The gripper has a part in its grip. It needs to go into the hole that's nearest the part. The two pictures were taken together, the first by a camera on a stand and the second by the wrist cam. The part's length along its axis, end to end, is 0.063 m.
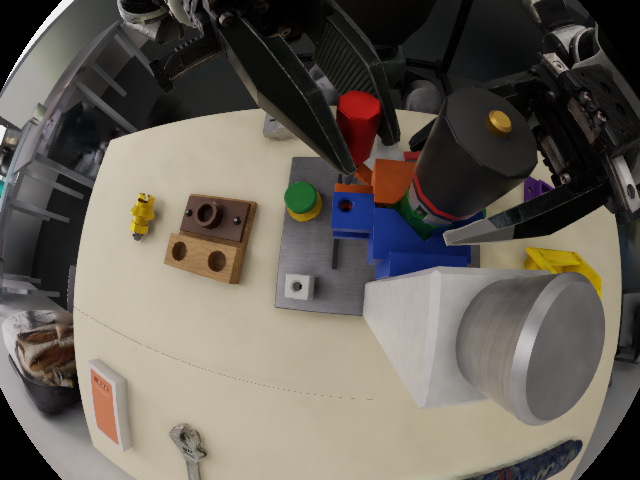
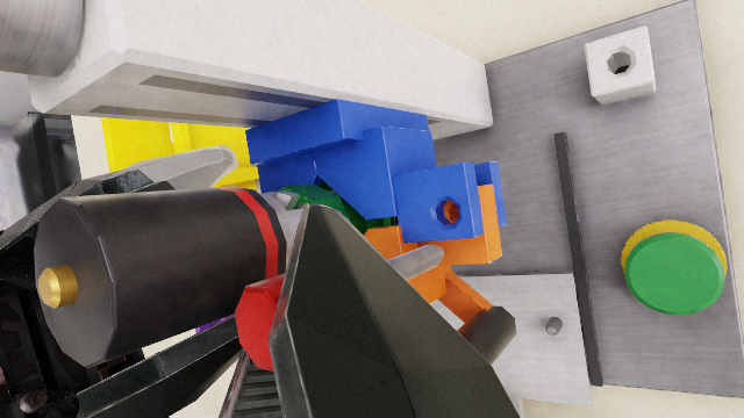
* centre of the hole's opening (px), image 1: (346, 204)
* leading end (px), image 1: (347, 183)
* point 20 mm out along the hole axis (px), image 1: (345, 191)
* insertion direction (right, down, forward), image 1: [0.11, 0.19, 0.98]
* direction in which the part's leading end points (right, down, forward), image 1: [0.03, 0.22, 0.98]
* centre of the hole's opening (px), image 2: (445, 213)
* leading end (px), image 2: (440, 251)
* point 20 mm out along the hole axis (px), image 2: (413, 221)
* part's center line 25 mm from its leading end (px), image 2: (389, 274)
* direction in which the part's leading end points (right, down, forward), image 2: [0.61, -0.14, 0.78]
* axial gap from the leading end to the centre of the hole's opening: 7.5 mm
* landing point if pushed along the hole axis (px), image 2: (450, 247)
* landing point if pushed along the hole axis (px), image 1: (347, 188)
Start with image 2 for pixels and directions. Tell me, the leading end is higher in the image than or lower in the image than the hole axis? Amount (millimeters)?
10.0 mm lower
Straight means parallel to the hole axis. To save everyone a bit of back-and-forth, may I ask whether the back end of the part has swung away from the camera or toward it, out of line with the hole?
Away
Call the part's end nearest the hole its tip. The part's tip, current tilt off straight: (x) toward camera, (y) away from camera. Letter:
x
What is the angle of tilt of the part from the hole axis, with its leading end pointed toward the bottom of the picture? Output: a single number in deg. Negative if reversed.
-1
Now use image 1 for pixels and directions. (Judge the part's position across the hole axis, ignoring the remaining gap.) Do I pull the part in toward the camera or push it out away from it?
Pull it in toward the camera, 10.2 mm.
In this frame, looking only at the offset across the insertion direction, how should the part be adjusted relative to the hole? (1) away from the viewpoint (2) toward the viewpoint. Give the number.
2
